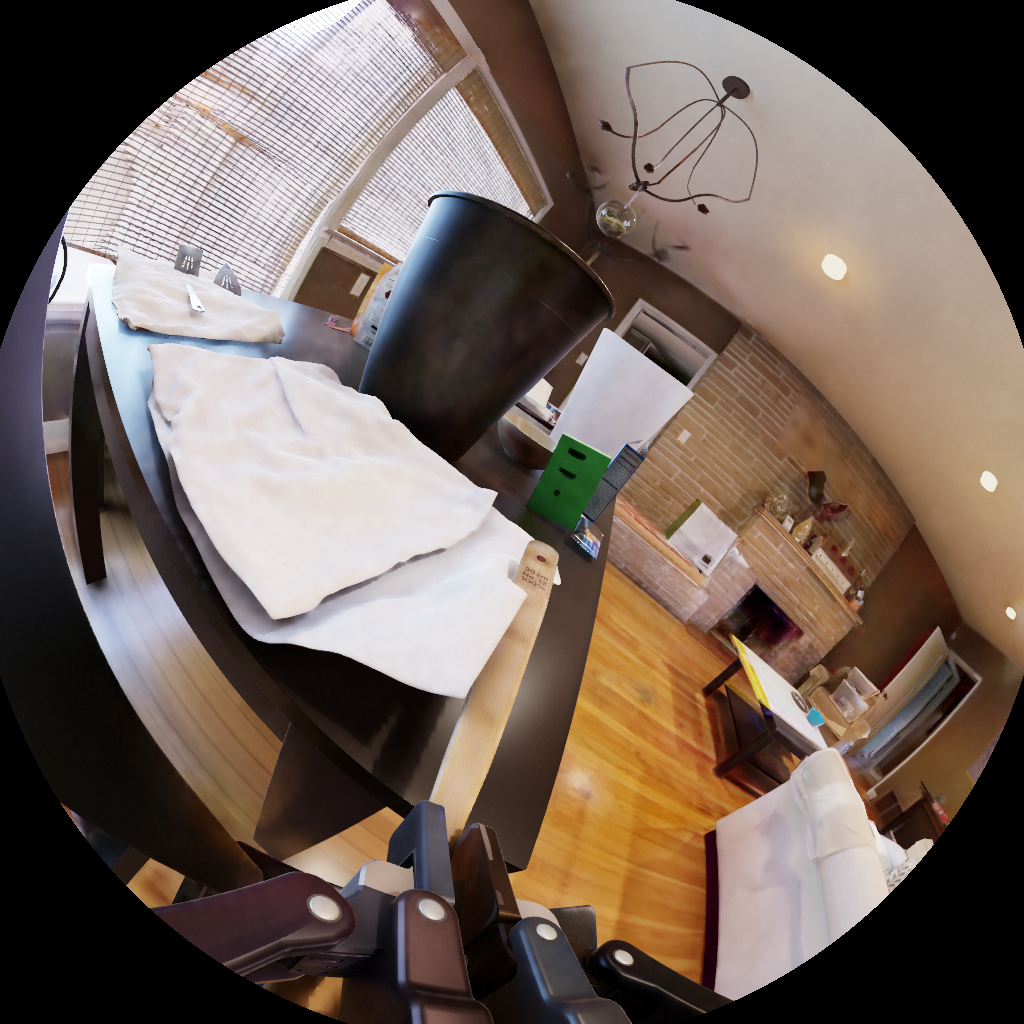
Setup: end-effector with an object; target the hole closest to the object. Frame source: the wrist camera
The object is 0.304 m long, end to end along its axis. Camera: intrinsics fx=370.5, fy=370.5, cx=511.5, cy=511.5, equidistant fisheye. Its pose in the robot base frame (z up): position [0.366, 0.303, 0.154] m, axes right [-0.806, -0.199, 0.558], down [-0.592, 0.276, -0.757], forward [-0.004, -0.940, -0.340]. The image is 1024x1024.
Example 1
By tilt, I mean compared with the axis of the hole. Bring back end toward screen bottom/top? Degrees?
Toward screen top, 6°

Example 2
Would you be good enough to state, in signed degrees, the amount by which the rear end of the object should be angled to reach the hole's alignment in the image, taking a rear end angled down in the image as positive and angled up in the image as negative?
-6°

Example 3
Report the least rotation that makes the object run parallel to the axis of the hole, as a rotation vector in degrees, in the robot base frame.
[6, 0, -2]

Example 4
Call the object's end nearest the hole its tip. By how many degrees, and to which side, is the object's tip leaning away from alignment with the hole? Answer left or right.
2 degrees, right

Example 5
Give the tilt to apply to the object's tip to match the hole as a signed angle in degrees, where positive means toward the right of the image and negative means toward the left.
-2°

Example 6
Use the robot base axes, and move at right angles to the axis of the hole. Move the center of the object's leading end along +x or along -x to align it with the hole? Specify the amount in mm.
+x, 2 mm

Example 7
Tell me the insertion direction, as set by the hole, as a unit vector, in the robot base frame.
[0.00, -1.00, 0.00]

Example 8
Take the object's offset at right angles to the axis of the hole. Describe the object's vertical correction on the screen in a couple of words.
Move it up

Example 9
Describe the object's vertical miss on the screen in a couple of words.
Too far down

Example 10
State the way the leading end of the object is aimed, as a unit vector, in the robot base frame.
[0.04, -0.99, 0.11]
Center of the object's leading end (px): [543, 547]
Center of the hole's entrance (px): [566, 474]
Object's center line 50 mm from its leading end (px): [529, 589]

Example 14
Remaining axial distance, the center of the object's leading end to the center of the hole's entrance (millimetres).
Hard to tell when looking along the axis: roughly 230 to 279 mm. A look from the side would help.
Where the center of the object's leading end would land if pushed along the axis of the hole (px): [565, 478]
